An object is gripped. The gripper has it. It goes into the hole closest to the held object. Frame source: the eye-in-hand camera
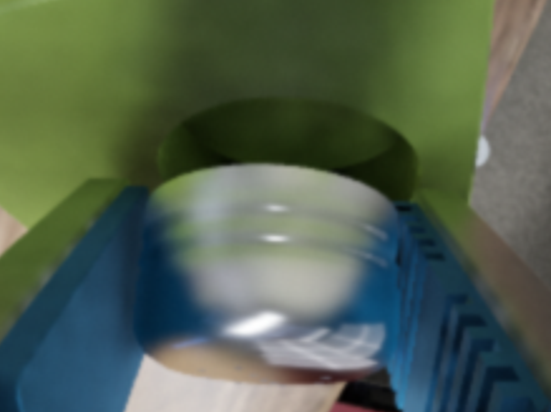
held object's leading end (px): [272, 221]
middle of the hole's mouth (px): [289, 178]
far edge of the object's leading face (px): [270, 260]
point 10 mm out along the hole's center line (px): [285, 240]
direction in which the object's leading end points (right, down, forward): [0.05, -0.96, 0.27]
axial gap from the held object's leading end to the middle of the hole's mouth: 9 mm
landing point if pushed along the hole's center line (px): [276, 165]

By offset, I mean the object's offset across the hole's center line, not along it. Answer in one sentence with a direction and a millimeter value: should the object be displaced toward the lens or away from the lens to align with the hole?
It should be displaced 3 mm away from the lens.

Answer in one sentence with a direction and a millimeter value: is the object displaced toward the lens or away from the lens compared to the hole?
It is displaced 3 mm toward the lens.

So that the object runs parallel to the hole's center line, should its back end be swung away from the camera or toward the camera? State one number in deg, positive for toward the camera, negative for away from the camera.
4.9

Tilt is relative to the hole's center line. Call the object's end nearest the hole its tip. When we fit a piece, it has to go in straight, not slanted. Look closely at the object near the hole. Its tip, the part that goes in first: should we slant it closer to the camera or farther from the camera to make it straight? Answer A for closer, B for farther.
B

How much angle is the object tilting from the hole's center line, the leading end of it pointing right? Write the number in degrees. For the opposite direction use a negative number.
-0.9
